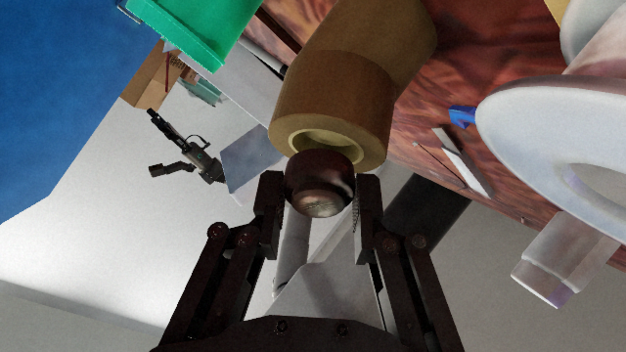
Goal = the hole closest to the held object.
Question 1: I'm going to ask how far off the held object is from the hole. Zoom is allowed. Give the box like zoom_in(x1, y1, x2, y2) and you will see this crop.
zoom_in(240, 70, 410, 240)
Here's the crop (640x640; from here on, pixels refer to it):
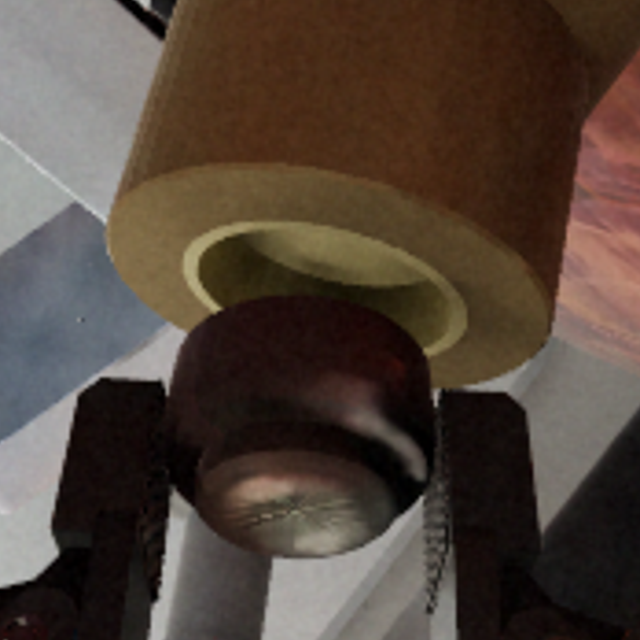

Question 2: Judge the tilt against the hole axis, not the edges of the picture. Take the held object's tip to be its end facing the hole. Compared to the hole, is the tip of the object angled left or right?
Left.

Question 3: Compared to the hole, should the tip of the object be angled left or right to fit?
Right.

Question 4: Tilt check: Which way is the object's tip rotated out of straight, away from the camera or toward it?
The tip is rotated 16° away from the camera.

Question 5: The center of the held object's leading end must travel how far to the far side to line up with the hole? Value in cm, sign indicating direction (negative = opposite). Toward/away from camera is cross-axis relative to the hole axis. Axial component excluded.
0.47

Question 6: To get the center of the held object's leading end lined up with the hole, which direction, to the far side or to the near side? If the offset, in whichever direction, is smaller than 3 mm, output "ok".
far side

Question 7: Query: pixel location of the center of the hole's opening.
(322, 299)

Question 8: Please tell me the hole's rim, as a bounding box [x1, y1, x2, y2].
[197, 229, 452, 356]

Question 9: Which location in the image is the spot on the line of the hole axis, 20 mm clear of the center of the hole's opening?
(286, 454)

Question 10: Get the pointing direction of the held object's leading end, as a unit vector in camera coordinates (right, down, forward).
[0.06, -0.81, 0.59]

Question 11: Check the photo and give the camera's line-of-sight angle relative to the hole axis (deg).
64

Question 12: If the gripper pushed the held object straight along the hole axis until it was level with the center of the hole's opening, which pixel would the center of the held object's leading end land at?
(324, 281)

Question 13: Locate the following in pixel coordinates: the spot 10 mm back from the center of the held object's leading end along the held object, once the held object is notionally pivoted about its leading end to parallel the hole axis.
(282, 463)
